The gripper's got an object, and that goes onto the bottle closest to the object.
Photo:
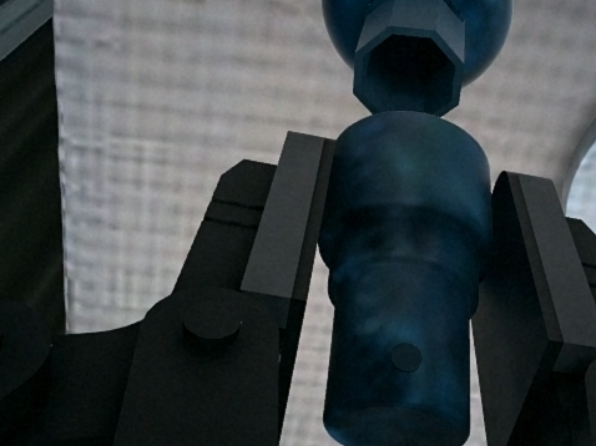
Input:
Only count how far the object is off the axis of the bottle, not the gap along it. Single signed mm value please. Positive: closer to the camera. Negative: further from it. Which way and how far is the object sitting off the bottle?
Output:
-7.0
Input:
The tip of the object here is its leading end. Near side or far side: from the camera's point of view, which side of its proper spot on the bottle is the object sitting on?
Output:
Far side
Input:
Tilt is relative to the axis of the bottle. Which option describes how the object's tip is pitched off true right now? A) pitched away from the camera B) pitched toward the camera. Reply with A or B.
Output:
B
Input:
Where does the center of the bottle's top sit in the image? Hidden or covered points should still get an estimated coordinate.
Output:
[407, 80]
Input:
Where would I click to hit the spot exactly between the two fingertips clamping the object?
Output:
[406, 235]
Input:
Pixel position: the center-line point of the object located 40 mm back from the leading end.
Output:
[388, 417]
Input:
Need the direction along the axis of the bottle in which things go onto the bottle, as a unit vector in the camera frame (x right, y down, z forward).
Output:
[0.07, -0.53, 0.85]
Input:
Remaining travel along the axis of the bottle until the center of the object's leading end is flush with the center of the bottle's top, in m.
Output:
0.0152 m
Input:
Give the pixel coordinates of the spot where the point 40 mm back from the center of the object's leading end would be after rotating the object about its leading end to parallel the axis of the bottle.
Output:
[389, 361]
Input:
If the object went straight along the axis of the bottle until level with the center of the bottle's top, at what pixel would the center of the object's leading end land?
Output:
[415, 118]
